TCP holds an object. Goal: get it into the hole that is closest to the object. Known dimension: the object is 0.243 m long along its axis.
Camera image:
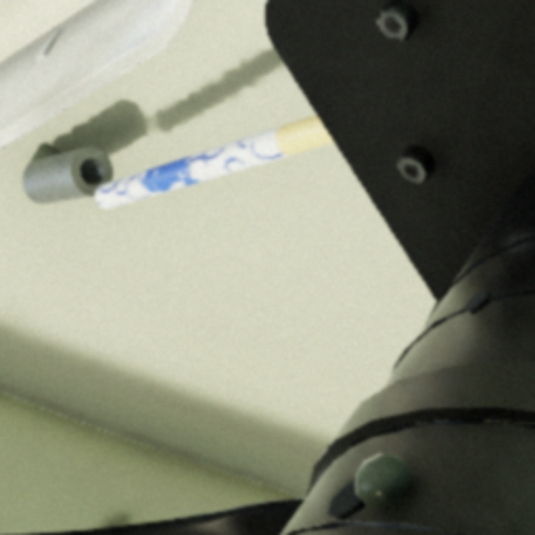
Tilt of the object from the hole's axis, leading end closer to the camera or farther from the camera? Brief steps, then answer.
If it were straight, the object would be seen about 28° from end-on
It's seen about 36° from end-on
Its back end leans 36 - 28 = 8° farther from the camera, so its leading end points closer to the camera
Final answer: closer
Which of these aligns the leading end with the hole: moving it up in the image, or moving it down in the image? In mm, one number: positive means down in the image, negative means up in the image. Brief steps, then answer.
Leading end at (104, 197), hole at (92, 171)
Gap along the axis ≈ 6.8 mm
Pushed straight in, it lands at (92, 199)
Its miss has a component of 27.3 px down in the image
Scale that way ≈ 3.5 px/mm
Offset = 27.3 / 3.5 = 7.8 mm
Final answer: -7.8
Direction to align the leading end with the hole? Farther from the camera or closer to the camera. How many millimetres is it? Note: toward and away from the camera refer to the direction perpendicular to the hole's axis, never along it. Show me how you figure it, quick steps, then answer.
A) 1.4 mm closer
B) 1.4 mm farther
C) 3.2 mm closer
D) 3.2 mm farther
Leading end at (104, 197), hole at (92, 171)
Gap along the axis ≈ 6.8 mm
Pushed straight in, it lands at (92, 199)
Its miss has a component of 4.3 px closer to the camera
Scale that way ≈ 3.05 px/mm
Offset = 4.3 / 3.05 = 1.4 mm
Final answer: B
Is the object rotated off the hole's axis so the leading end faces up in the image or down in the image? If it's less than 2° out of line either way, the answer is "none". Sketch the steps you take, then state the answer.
Leading end at (104, 197)
50 mm back along its center line: (216, 162)
If it were straight, that would be at (201, 181)
The difference has a component of 16.4 px up in the image
At about 4.11 px/mm, that's 16.4 / 4.11 = 4.0 mm
Its back end leans asin(4.0 / 50) = 5° that way, so its leading end points down in the image
Final answer: down
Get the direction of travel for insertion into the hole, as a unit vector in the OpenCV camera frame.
[-0.68, 0.16, 0.72]
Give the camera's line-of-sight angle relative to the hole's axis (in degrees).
28°
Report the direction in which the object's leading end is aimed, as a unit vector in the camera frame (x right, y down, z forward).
[-0.74, 0.25, 0.62]
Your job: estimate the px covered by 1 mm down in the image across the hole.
3.5
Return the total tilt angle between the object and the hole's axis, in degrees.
8°
